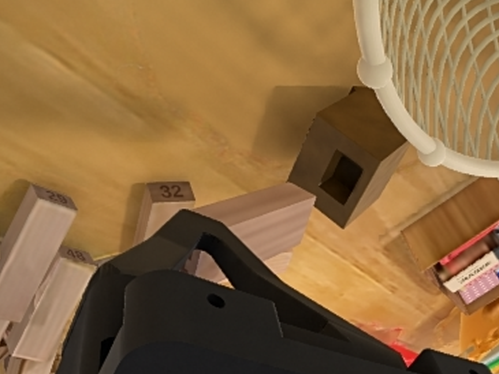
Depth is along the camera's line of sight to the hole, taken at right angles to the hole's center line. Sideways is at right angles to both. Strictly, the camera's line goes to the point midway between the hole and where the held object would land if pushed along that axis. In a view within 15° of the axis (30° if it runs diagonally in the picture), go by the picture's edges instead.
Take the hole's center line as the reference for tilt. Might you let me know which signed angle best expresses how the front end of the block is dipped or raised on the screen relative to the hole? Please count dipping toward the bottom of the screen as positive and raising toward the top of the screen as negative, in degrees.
+9°
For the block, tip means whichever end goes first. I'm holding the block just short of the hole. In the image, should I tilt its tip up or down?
Up
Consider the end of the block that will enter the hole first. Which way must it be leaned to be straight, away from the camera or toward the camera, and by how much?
Toward the camera, 13°
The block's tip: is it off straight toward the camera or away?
Away, by 13°.
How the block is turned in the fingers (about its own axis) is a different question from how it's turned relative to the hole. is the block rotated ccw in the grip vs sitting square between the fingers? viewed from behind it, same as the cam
yes
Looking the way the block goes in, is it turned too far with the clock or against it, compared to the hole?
Against it
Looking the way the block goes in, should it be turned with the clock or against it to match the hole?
With it
